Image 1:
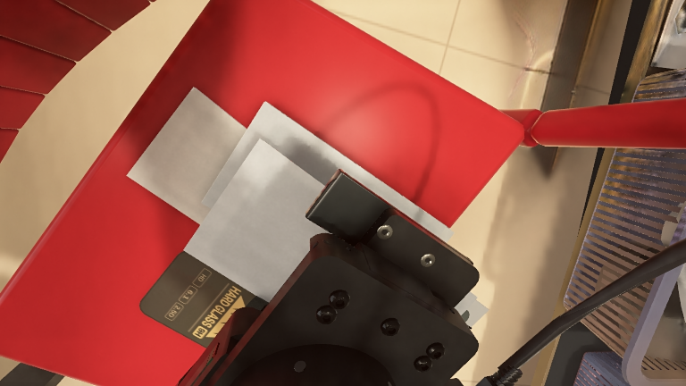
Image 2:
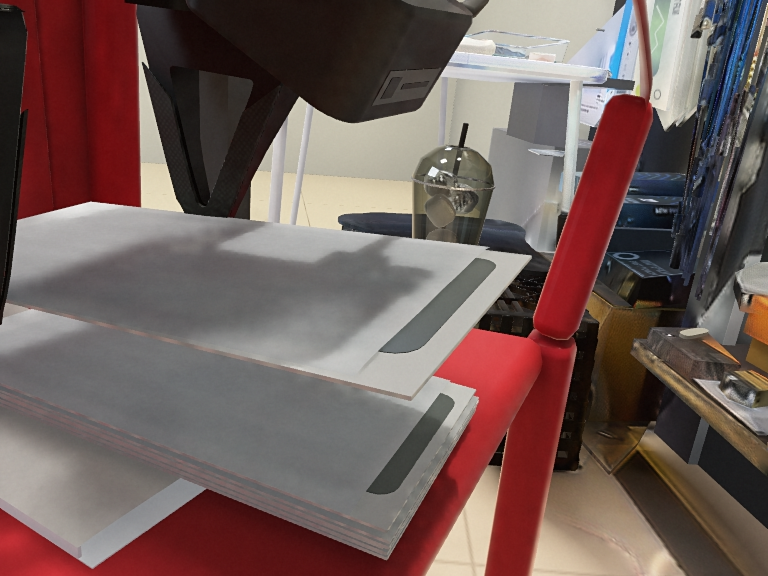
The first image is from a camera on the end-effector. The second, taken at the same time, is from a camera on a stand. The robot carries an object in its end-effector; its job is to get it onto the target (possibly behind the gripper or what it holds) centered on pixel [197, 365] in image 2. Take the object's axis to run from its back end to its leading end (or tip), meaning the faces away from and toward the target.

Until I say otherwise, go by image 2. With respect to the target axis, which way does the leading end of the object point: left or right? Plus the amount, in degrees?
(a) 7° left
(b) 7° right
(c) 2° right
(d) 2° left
b
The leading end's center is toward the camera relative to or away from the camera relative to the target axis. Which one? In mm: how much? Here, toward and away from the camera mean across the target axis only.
Toward, 25.7 mm
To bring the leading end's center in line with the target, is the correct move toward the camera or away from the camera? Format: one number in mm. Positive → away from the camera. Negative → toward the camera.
25.7
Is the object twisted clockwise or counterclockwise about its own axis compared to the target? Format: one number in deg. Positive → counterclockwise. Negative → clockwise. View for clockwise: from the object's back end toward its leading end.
-3
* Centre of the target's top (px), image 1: (335, 218)
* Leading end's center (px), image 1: (343, 280)
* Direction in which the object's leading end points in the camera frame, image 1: [-0.02, -0.26, 0.97]
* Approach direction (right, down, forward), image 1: [-0.14, -0.24, 0.96]
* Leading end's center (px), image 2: (188, 262)
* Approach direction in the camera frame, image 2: [-0.10, 0.94, 0.32]
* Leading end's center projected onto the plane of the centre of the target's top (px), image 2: (188, 402)
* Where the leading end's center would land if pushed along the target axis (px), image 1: (335, 249)
